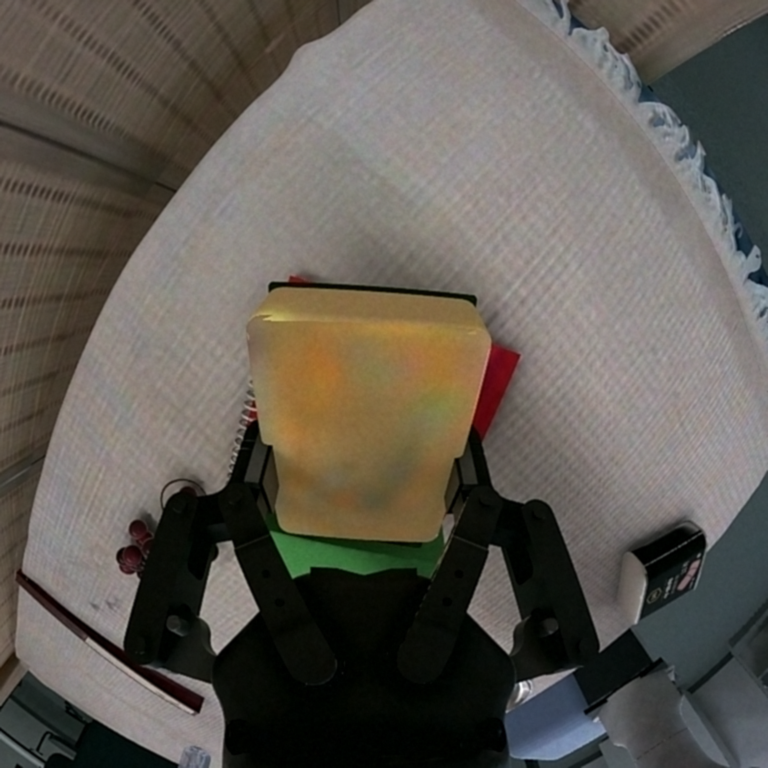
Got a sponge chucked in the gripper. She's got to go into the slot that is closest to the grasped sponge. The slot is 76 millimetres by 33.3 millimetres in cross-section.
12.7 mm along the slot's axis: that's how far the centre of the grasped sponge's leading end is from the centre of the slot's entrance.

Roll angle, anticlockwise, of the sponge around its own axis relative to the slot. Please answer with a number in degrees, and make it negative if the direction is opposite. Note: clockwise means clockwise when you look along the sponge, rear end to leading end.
-0.5
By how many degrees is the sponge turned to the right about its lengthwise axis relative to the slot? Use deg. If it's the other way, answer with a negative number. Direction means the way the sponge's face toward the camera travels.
-0.5
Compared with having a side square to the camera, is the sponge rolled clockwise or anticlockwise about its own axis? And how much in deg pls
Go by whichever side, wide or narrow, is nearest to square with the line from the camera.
Clockwise, 1.1 degrees
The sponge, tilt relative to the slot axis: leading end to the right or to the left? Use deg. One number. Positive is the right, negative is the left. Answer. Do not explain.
+13.4
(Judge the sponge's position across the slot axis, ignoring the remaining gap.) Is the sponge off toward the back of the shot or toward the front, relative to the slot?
Toward the front
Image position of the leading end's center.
(359, 514)
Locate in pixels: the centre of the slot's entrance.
(354, 511)
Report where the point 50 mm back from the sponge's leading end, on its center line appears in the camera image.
(363, 440)
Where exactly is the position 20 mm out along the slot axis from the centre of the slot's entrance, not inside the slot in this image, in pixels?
(364, 488)
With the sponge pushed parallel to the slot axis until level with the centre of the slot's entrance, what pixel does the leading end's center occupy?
(352, 528)
